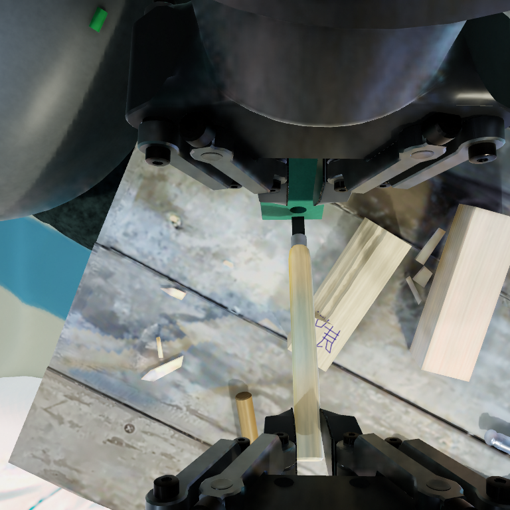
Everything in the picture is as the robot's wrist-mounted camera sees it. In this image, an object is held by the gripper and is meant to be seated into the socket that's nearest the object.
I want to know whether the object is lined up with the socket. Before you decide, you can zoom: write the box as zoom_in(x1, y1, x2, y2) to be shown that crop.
zoom_in(250, 200, 350, 300)
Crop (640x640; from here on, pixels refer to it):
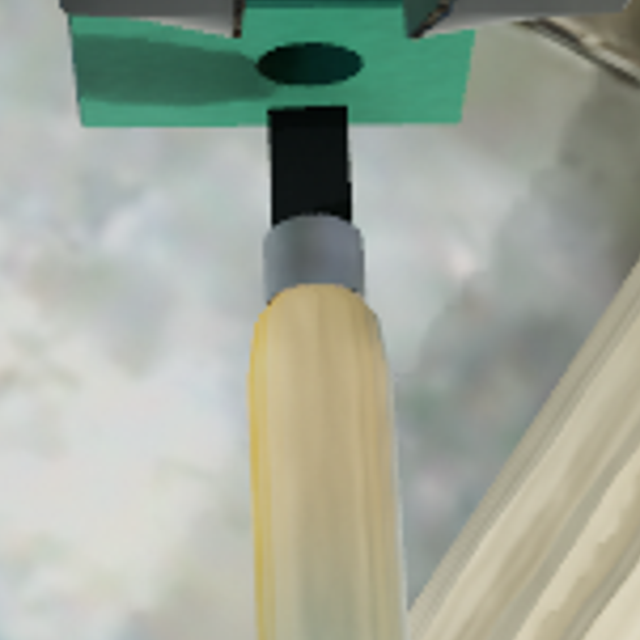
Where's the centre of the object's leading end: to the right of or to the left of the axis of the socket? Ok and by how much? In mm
0.3 mm left
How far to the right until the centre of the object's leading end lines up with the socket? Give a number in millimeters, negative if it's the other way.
0.3
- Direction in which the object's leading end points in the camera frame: [0.00, -0.88, 0.47]
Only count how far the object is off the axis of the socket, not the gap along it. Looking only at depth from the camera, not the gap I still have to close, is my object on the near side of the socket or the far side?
It's on the far side.
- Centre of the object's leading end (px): (307, 104)
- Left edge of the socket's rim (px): (255, 66)
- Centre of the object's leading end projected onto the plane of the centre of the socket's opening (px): (306, 86)
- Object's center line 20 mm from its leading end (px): (316, 303)
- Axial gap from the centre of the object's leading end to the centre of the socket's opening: 1.7 mm
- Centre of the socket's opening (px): (309, 64)
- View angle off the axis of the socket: 66 degrees
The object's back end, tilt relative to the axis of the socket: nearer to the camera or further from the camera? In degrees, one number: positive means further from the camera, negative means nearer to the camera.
-9
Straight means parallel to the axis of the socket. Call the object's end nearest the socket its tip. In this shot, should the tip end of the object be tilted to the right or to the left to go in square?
It should be tilted to the right.
